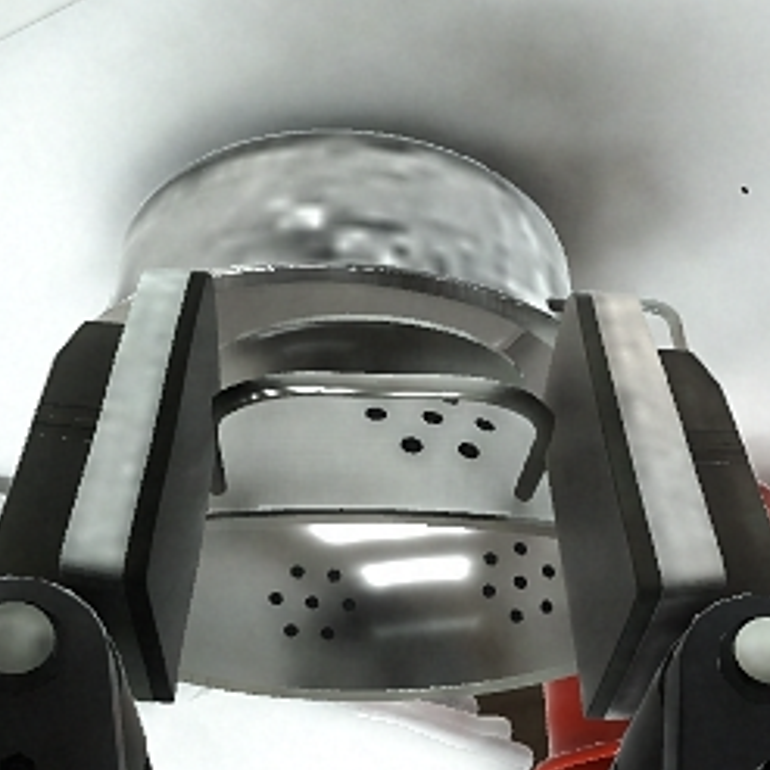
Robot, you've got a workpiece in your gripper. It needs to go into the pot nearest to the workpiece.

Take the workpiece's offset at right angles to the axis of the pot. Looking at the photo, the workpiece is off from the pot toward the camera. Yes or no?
Yes
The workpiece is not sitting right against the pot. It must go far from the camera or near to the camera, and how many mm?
Far from the camera, by 16.5 mm.
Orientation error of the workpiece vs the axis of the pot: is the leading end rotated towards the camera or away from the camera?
Towards
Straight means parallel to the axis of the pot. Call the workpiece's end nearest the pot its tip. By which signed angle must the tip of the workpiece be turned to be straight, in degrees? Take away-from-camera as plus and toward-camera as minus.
+2°
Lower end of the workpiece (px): (359, 405)
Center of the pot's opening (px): (337, 431)
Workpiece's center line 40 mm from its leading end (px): (360, 634)
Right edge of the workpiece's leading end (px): (526, 405)
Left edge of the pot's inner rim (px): (92, 413)
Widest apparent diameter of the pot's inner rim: 497 px
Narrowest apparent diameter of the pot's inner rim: 239 px
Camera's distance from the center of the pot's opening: 18.9 cm
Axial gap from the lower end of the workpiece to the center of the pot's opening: 3.7 mm
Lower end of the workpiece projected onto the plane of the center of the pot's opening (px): (359, 386)
